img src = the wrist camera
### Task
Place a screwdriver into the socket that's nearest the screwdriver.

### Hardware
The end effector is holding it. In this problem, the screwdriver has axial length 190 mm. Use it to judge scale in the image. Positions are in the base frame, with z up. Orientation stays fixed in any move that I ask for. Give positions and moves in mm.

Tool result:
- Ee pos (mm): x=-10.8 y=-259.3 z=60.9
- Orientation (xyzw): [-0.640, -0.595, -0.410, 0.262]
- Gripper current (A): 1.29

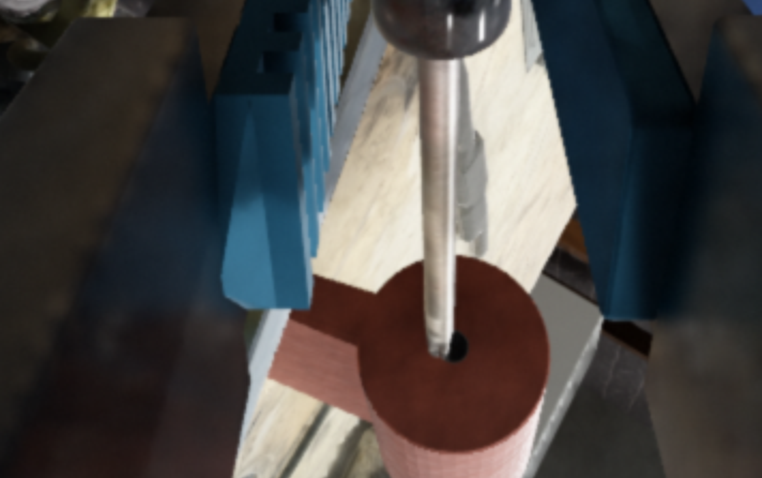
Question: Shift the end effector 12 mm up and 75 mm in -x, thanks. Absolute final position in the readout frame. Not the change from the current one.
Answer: x=-85.8 y=-259.3 z=72.9
